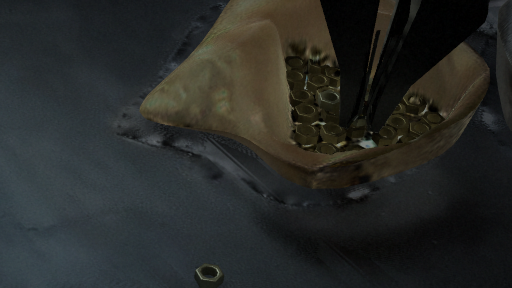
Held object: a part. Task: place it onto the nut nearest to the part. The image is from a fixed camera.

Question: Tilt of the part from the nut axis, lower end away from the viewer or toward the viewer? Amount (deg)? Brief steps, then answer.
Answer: If it were straight, the part would be seen about 54° from end-on
It's seen about 47° from end-on
Its rear end leans 54 - 47 = 7° toward the viewer, so its lower end points away from the viewer
Answer: Away, 7°
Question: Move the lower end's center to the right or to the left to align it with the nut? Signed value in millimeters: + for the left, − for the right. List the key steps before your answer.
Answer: Lower end at (357, 118), nut at (354, 123)
Gap along the axis ≈ 5.5 mm
Pushed straight on, it lands at (355, 130)
Its miss has a component of 1.9 px to the right
Scale that way ≈ 2.85 px/mm
Offset = 1.9 / 2.85 = 0.7 mm
Answer: 0.7
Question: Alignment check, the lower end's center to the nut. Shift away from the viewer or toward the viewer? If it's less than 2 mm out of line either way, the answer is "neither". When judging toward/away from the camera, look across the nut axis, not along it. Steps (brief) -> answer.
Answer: Lower end at (357, 118), nut at (354, 123)
Gap along the axis ≈ 5.5 mm
Pushed straight on, it lands at (355, 130)
Its miss has a component of 7.3 px toward the viewer
Scale that way ≈ 1.68 px/mm
Offset = 7.3 / 1.68 = 4.3 mm
Answer: Away
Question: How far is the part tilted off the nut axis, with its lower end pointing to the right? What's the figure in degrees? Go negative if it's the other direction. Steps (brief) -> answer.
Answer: Lower end at (357, 118)
10 mm back along its center line: (364, 97)
If it were straight, that would be at (362, 95)
The difference has a component of 1.7 px to the right
At about 2.91 px/mm, that's 1.7 / 2.91 = 0.6 mm
Its rear end leans asin(0.6 / 10) = 3° that way, so its lower end points to the left
Answer: -3
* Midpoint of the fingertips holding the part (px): (358, 113)
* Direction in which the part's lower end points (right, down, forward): [-0.17, 0.69, 0.71]
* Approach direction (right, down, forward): [-0.13, 0.78, 0.61]
